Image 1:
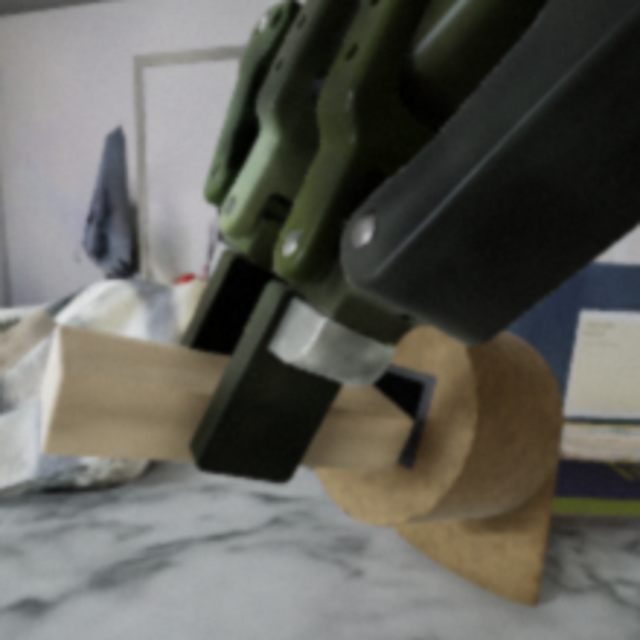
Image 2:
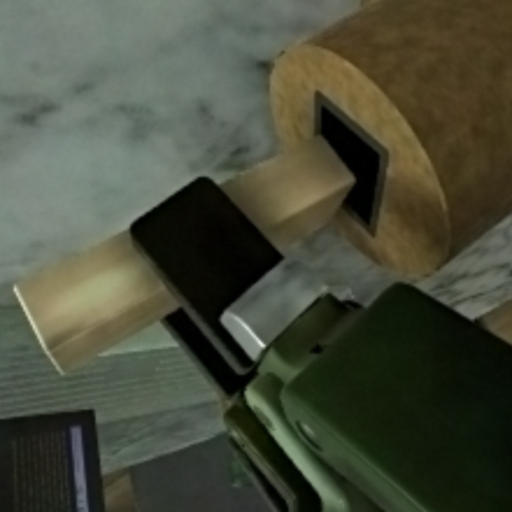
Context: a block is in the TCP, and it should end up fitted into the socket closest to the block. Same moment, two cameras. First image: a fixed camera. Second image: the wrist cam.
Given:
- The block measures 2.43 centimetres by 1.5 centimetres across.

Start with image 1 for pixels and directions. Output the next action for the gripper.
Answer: Tilt the block's tail end 7 degrees towards the camera, pivoting on its leading end. Roll it 13 degrees counterclockwise, as seen from its tail end. Move the block 4.8 mm up in the image and 5.3 mm away from the camera. Then push it straight in.

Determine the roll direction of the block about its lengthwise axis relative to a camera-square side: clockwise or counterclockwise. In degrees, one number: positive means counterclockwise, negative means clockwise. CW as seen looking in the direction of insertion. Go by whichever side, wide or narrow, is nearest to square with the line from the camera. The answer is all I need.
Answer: -25
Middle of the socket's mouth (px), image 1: [376, 405]
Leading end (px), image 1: [380, 423]
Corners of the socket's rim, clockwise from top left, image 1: [352, 360], [425, 382], [405, 457], [335, 424]
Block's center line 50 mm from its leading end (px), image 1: [197, 401]
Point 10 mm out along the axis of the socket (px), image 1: [351, 401]
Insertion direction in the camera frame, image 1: [0.71, 0.16, 0.69]
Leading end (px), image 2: [326, 179]
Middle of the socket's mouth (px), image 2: [346, 168]
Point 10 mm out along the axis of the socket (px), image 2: [315, 188]
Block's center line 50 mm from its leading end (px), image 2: [154, 271]
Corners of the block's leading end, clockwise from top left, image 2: [321, 132], [358, 179], [330, 222], [299, 180]
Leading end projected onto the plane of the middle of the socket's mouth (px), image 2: [336, 173]
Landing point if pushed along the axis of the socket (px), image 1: [388, 424]
